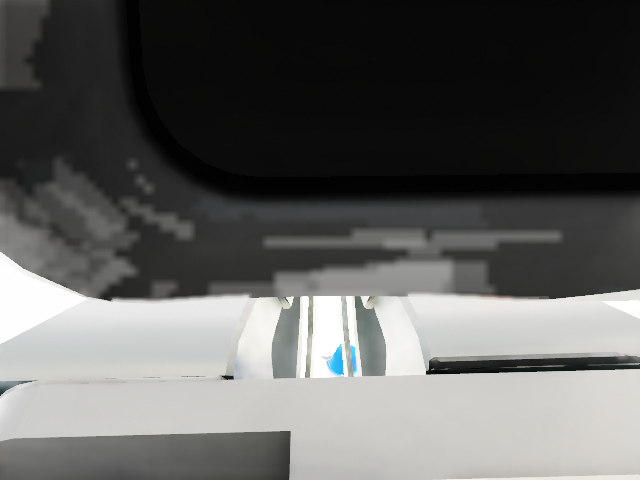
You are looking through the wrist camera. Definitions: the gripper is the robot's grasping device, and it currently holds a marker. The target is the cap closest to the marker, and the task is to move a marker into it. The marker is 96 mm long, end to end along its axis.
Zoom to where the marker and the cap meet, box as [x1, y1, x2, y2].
[270, 300, 370, 400]
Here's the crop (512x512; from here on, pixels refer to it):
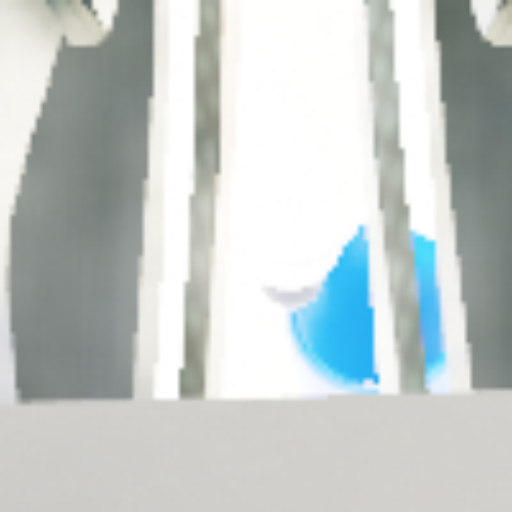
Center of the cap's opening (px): (378, 306)
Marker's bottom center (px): (291, 296)
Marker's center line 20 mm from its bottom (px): (287, 140)
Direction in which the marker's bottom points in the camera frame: [0.02, 0.55, 0.84]
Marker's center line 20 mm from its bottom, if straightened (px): (265, 147)
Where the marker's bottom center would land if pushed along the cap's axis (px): (293, 310)
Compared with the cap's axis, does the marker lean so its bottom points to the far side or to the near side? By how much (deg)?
1° to the near side
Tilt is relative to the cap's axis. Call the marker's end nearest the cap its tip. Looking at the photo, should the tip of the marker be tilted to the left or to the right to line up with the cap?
To the right.
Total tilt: 3°
